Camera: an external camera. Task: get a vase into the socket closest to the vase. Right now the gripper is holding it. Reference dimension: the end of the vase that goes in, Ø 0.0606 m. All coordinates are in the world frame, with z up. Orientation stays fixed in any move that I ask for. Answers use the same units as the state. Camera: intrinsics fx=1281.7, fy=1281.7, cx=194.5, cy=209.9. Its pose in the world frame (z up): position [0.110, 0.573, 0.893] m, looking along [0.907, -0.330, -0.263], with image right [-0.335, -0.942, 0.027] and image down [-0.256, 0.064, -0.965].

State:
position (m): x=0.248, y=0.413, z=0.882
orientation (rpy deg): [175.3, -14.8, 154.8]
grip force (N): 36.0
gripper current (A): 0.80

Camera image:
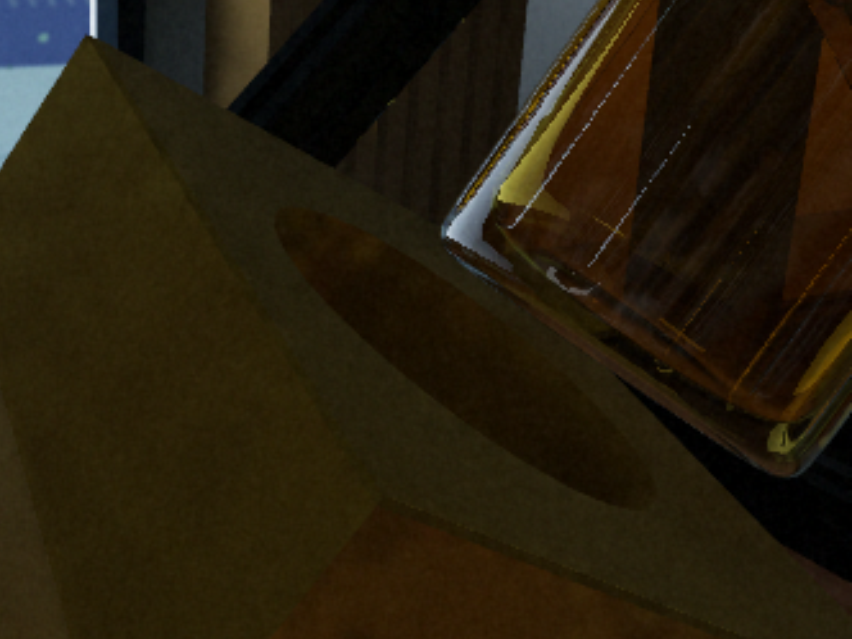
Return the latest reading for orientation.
[175.3, -14.8, 154.8]
